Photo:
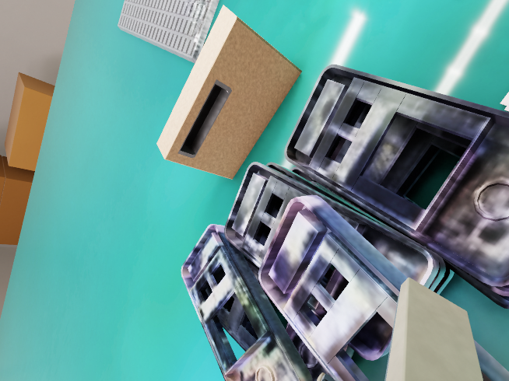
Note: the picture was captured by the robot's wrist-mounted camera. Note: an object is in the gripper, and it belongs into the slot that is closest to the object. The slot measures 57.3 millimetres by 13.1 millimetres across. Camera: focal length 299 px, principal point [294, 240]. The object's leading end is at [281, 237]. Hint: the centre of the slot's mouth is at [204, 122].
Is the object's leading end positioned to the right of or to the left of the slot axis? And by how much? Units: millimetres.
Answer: Left, 0.5 mm
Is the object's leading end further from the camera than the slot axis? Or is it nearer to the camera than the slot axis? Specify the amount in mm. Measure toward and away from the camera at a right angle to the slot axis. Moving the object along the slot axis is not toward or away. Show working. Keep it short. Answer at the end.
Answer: Leading end at [281, 237], slot at [204, 122]
Gap along the axis ≈ 136.2 mm
Pushed straight in, it lands at [187, 98]
Its miss has a component of 28.8 px nearer to the camera
Scale that way ≈ 1.32 px/mm
Offset = 28.8 / 1.32 = 21.8 mm
Answer: Nearer, 21.8 mm
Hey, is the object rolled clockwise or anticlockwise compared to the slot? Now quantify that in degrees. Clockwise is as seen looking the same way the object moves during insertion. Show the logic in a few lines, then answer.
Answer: Across its leading end, its midline runs from [265, 271] to [301, 194]
Matched to the slot, that would run from [255, 273] to [311, 195]
So it's rolled about 16° anticlockwise
Answer: Anticlockwise, 16°
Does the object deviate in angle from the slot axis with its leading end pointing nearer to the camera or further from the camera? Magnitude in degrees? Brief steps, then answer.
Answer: If it were straight, the object would be seen about 59° from end-on
It's seen about 62° from end-on
Its rear end leans 62 - 59 = 3° further from the camera, so its leading end points nearer to the camera
Answer: Nearer, 3°
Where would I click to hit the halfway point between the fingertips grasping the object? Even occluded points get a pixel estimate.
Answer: [380, 345]
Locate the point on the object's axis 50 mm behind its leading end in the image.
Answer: [354, 318]
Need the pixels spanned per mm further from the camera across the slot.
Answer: 1.2
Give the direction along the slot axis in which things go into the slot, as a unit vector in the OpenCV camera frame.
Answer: [-0.50, -0.71, 0.49]
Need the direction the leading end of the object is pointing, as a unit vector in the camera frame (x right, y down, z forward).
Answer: [-0.61, -0.66, 0.44]
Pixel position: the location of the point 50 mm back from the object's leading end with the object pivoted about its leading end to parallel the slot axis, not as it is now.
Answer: [342, 326]
